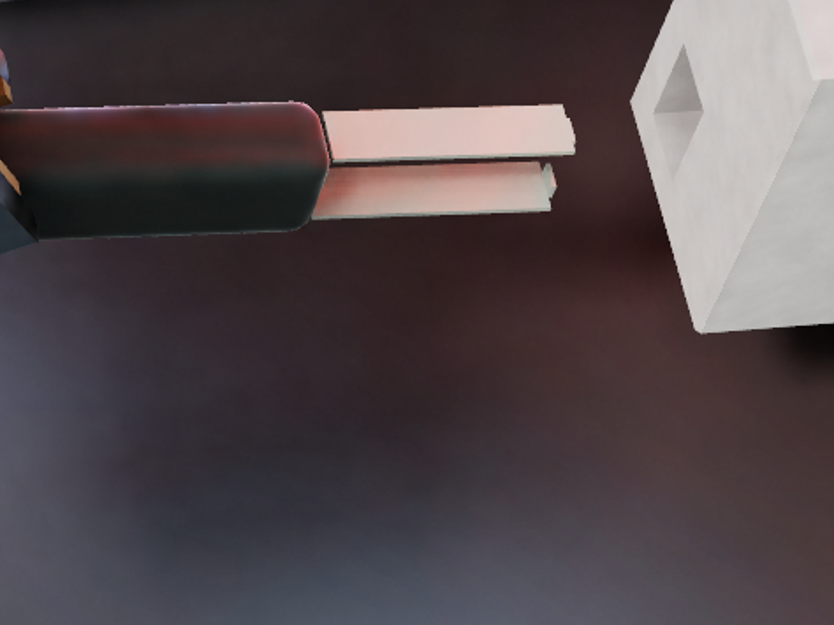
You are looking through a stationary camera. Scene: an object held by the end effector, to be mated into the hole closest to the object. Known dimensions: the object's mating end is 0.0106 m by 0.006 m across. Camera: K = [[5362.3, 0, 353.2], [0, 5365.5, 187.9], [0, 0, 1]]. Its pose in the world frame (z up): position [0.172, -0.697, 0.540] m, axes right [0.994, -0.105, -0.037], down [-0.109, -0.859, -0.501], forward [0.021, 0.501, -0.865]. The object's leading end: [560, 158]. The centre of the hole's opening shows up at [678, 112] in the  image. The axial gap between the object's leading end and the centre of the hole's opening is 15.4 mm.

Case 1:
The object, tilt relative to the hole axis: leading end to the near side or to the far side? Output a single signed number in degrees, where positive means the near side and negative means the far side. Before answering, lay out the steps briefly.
Leading end at [560, 158]
50 mm back along its center line: [96, 173]
If it were straight, that would be at [95, 190]
The difference has a component of 1.8 px to the near side
At about 2.29 px/mm, that's 1.8 / 2.29 = 0.8 mm
Its back end leans asin(0.8 / 50) = 1° that way, so its leading end points to the far side
Final answer: -1
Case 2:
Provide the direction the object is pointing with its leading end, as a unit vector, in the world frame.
[0.96, 0.08, -0.27]
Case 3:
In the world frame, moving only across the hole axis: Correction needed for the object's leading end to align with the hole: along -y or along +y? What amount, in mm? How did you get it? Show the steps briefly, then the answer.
Move toward the bottom of the picture ≈ -3.9 mm, along [-0.04, -0.86, -0.51]
Move to the far side ≈ 6.0 mm, along [-0.26, 0.50, -0.83]
y: -3.9 × -0.86 + 6.0 × 0.5 = 6.4 mm
Final answer: +y, 6.4 mm
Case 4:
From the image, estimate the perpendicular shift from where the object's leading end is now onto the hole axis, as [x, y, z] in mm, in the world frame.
[-1.4, 6.4, -3.0]
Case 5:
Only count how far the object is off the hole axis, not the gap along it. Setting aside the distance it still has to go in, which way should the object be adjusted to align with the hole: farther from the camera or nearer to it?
Farther
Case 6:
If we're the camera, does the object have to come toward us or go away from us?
away from us
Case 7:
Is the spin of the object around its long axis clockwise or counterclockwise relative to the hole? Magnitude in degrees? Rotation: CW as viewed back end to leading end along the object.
Counterclockwise, 2°
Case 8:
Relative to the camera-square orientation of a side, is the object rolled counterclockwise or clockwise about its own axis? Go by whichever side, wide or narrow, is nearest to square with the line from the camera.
Counterclockwise
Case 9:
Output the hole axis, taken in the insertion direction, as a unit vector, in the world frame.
[0.97, 0.10, -0.24]
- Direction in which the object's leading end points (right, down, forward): [0.96, -0.03, 0.29]
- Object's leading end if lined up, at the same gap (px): [540, 122]
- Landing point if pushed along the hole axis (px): [699, 148]
